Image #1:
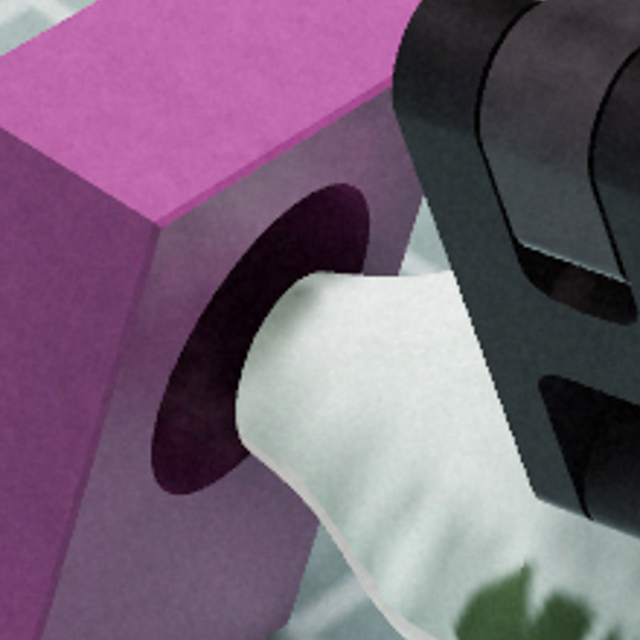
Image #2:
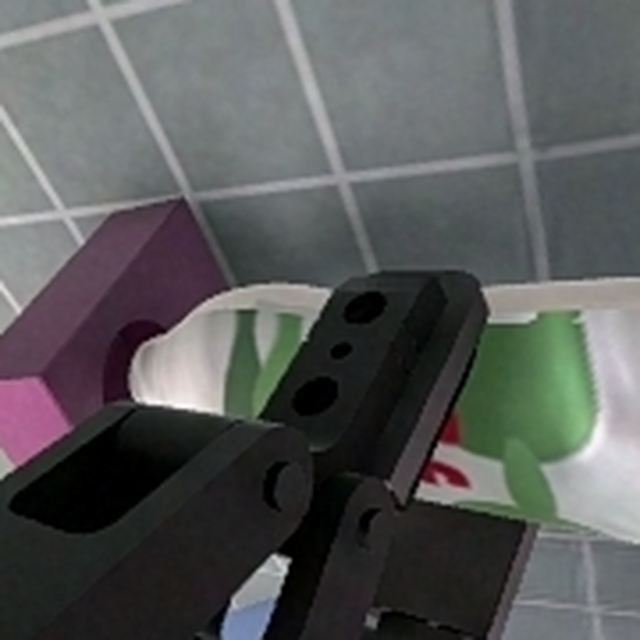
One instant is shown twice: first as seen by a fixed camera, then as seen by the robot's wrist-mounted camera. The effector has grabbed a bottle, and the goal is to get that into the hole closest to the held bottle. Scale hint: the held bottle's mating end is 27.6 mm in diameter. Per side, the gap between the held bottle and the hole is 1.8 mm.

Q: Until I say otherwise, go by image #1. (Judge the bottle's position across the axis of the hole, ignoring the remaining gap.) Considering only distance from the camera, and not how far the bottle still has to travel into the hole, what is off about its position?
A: It is too far from the camera

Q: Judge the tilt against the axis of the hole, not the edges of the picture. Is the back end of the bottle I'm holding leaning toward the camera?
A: Yes.

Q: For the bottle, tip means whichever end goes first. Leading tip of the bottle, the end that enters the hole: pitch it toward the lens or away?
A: Toward the lens

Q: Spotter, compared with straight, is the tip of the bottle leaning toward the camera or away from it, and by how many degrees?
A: Away from the camera, 6°

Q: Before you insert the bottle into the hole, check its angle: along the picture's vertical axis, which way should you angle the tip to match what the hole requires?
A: Up

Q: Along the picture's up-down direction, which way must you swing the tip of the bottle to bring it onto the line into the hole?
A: Upward
